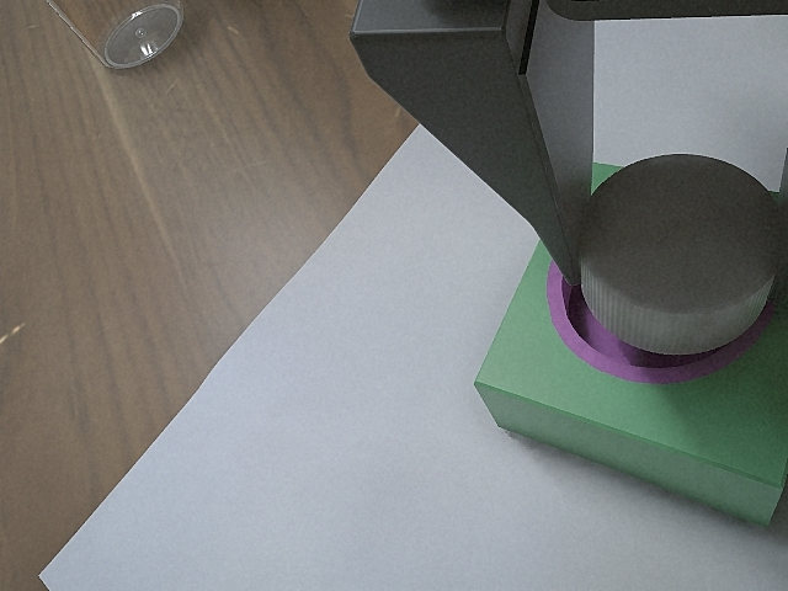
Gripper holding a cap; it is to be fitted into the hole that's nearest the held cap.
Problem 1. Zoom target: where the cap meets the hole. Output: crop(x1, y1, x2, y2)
crop(428, 150, 788, 510)
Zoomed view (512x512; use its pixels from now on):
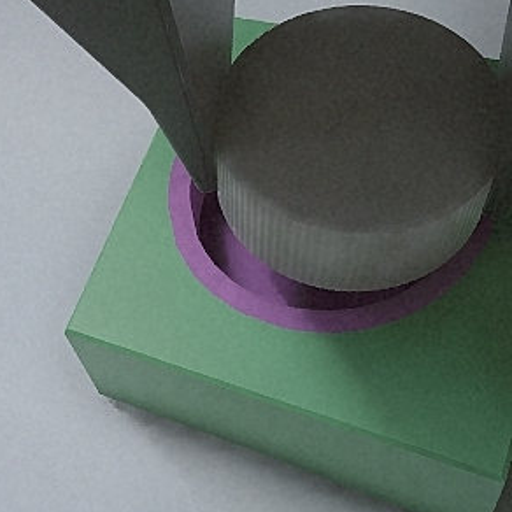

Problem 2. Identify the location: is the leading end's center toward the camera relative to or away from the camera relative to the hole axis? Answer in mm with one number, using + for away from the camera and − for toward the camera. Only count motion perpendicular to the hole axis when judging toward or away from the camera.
-1

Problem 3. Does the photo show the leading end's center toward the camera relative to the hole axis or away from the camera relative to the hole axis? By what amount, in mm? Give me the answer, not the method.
Toward, 1 mm

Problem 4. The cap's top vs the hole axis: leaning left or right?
Right

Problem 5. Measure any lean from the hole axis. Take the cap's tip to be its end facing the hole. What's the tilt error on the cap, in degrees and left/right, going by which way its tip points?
4.6° left

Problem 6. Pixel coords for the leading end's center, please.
(350, 183)

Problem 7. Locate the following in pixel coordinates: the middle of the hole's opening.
(325, 186)

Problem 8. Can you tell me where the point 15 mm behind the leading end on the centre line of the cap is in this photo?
(359, 127)

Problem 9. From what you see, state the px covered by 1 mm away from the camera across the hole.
5.7

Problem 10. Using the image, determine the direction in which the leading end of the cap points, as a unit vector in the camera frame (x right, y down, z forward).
[0.25, 0.49, 0.84]

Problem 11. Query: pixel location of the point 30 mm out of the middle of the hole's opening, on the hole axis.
(319, 66)

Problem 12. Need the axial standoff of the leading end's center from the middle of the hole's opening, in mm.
2 mm

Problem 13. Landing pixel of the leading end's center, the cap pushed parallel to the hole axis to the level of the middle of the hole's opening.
(351, 189)

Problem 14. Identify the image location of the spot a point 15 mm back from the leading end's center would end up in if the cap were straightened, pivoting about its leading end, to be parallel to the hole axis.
(350, 127)
